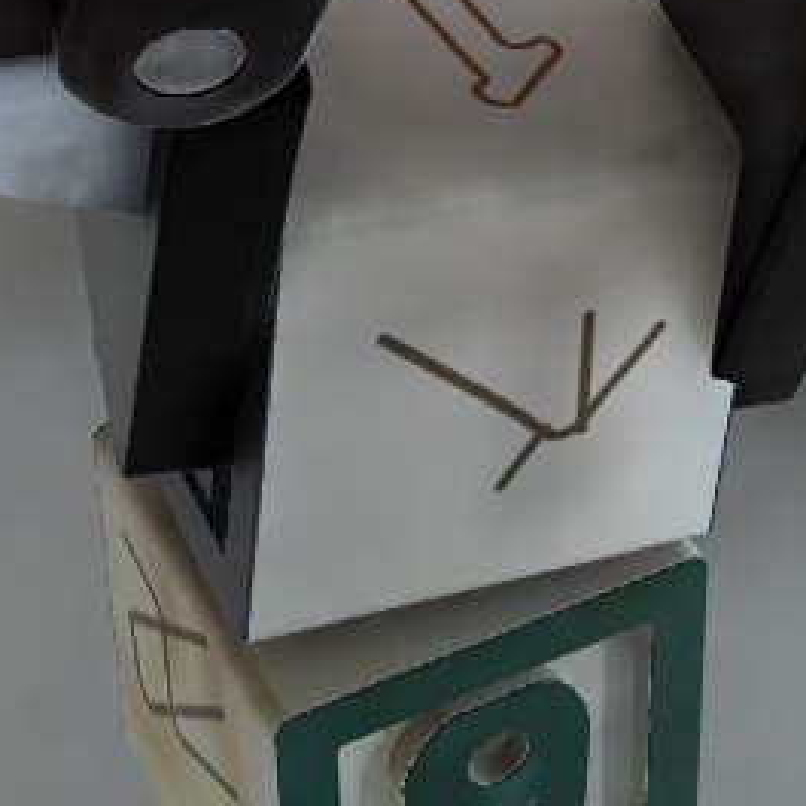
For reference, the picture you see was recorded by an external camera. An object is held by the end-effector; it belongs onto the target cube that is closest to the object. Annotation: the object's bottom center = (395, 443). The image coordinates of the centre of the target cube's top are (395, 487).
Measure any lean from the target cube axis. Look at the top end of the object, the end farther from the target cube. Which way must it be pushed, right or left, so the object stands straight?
Left

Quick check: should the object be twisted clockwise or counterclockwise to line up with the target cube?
counterclockwise

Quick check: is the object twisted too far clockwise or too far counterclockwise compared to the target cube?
clockwise

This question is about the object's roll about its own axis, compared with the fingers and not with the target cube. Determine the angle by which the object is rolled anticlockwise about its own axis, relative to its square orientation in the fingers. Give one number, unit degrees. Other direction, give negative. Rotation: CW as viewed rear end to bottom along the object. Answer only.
7

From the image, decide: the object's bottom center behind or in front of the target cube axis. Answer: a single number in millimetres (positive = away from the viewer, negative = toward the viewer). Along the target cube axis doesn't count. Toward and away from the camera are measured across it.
0.1

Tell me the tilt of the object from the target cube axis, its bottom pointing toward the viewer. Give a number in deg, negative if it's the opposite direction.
2

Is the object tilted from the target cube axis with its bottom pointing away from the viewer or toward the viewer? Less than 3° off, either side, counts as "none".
none

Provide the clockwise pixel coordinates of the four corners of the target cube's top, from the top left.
(89, 426), (497, 288), (712, 550), (273, 724)

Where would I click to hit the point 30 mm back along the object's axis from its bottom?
(430, 46)

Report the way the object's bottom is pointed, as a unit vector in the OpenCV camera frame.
[-0.15, 0.86, 0.49]

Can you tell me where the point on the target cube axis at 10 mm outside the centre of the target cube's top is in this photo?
(389, 367)

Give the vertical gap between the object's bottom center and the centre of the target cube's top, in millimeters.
3.6 mm

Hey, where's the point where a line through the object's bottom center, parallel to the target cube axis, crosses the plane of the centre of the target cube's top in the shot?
(397, 485)

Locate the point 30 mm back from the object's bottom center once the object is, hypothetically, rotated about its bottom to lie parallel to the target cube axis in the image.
(376, 55)
